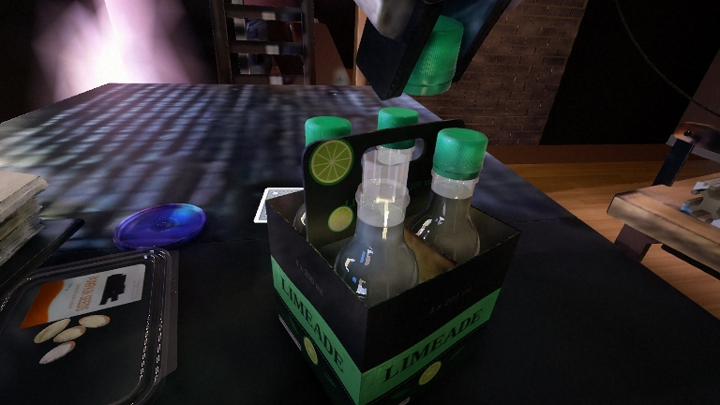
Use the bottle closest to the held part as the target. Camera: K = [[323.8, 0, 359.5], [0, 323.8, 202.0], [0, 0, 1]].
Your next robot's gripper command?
Tilt the held part's upper end 13 degrees away from the camera, pivoting on its leading end. Move the held part 9 mm left and 3 mm away from the camera. Then slide it straight on.
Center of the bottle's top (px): (385, 157)
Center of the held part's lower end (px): (416, 81)
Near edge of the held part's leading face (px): (416, 95)
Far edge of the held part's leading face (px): (417, 69)
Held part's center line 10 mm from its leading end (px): (421, 54)
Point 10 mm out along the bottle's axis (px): (387, 136)
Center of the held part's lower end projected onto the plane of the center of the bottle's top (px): (406, 162)
